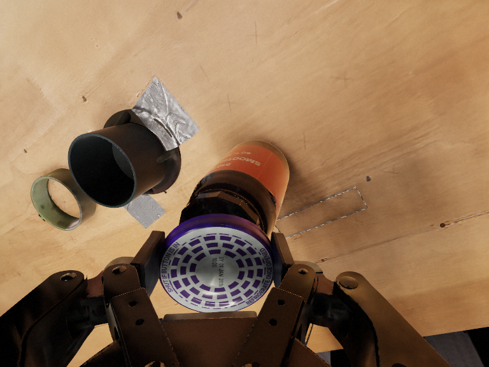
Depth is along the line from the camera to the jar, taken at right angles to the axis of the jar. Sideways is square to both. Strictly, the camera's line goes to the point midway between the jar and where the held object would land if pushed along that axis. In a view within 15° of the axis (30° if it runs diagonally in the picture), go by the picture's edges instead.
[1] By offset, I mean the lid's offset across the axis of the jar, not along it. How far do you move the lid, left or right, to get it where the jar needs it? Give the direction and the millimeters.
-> 8.2 mm left

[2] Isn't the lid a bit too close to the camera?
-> Yes

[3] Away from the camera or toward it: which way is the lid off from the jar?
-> toward

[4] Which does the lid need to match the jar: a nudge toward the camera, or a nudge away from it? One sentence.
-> It needs a nudge away from the camera.

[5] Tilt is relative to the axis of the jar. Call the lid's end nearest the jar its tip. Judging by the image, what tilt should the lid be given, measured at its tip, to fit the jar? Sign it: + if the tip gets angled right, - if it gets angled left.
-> 17°

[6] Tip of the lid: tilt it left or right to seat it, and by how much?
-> Right by 17°

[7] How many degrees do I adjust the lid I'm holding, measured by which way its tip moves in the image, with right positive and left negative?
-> 17°
